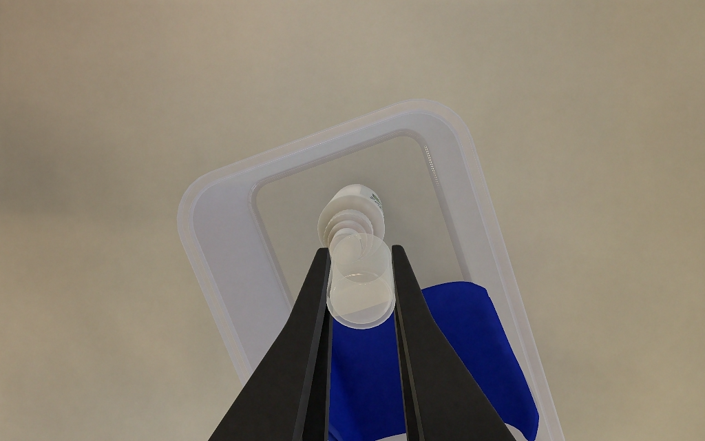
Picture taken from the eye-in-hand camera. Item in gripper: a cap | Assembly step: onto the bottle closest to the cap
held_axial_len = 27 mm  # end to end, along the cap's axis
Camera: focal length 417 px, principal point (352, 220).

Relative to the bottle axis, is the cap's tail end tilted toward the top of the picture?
no

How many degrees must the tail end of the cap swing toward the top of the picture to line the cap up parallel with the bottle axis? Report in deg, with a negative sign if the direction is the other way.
14

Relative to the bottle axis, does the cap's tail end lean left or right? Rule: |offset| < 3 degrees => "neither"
neither

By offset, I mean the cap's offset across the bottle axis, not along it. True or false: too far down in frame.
False

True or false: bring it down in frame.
True
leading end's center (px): (361, 259)
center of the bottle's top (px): (345, 249)
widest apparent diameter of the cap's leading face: 60 px
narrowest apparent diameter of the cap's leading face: 52 px
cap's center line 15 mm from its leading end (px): (361, 281)
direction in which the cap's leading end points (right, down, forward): [0.03, -0.40, 0.92]
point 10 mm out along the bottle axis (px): (343, 255)
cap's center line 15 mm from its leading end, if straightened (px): (360, 271)
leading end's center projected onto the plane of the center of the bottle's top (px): (363, 244)
